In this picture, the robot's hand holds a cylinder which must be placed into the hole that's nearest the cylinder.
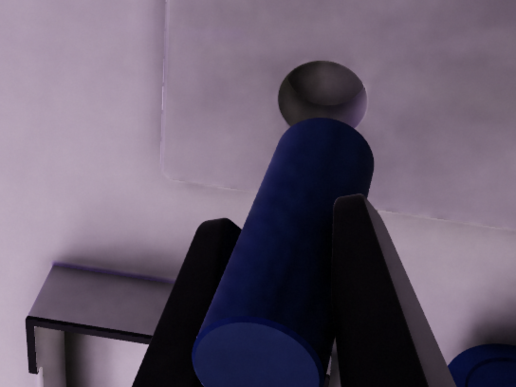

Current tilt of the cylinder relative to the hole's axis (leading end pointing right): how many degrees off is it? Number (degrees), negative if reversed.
+6

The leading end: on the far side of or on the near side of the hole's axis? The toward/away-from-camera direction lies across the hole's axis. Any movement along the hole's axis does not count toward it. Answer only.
Near side

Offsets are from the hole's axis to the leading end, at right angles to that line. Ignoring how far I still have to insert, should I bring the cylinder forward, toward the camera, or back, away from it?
I should bring it back.

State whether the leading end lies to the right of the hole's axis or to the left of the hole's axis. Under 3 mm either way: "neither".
neither

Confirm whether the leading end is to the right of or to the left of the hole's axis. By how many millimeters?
1.8 mm right
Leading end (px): (324, 159)
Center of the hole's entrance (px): (322, 101)
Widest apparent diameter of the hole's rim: 88 px
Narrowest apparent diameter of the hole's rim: 77 px
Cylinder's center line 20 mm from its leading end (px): (302, 230)
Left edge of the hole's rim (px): (278, 95)
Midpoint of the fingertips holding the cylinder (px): (283, 220)
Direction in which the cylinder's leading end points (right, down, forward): [0.24, -0.51, 0.83]
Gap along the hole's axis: 27.4 mm
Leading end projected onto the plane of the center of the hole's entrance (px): (334, 82)
